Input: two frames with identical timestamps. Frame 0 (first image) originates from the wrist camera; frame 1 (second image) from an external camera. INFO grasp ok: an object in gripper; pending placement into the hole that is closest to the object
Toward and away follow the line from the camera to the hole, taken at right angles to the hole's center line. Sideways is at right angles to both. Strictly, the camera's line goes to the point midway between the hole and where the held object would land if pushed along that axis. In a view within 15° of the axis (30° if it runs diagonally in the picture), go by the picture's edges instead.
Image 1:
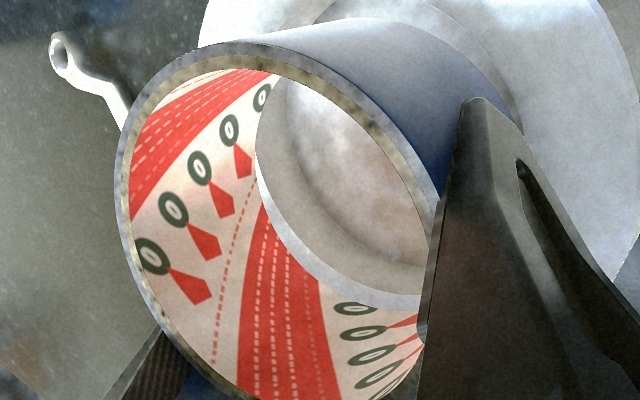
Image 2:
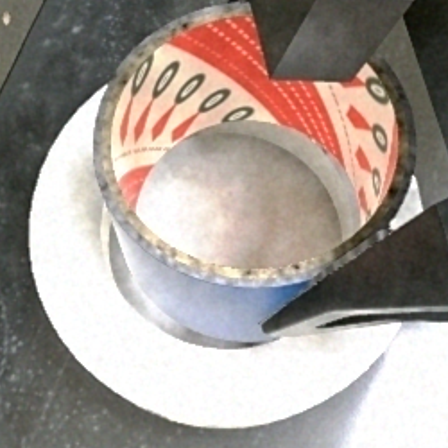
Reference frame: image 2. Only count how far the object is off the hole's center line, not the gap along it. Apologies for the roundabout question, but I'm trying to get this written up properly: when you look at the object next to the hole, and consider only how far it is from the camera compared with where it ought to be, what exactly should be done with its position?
Move it closer to the camera

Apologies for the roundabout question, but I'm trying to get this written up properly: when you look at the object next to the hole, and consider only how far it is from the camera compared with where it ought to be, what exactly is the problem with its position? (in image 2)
It's too far from the camera

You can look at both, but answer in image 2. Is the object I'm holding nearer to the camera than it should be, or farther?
It's farther than it should be.

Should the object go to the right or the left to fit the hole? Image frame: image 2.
It should go to the left.

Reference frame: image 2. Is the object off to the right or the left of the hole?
It's off to the right.

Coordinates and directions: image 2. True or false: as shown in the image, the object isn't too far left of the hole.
True

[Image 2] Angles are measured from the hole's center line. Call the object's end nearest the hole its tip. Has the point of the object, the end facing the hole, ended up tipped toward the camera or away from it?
Toward the camera

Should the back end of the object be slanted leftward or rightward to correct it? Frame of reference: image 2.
It should be slanted rightward.
